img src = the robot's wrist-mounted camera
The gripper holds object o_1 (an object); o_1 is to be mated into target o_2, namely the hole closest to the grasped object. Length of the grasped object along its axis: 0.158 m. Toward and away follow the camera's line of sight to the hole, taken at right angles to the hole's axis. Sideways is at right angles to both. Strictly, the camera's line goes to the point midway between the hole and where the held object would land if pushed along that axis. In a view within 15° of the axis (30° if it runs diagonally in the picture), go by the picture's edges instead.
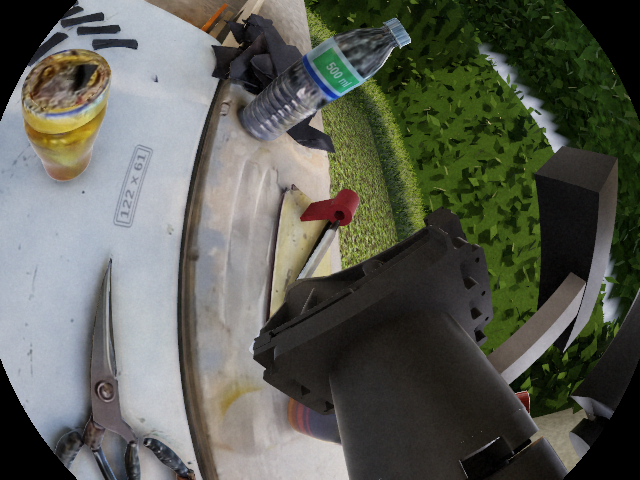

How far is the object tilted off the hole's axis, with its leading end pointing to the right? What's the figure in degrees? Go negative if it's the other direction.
2
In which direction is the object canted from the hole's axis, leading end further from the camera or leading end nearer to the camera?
Nearer
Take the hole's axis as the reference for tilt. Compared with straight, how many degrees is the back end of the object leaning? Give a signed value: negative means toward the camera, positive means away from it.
+2°
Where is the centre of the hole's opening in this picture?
(339, 215)
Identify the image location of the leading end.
(338, 220)
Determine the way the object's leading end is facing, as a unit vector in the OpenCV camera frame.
[0.39, -0.60, 0.70]
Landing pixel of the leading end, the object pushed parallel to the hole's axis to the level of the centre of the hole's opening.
(340, 216)
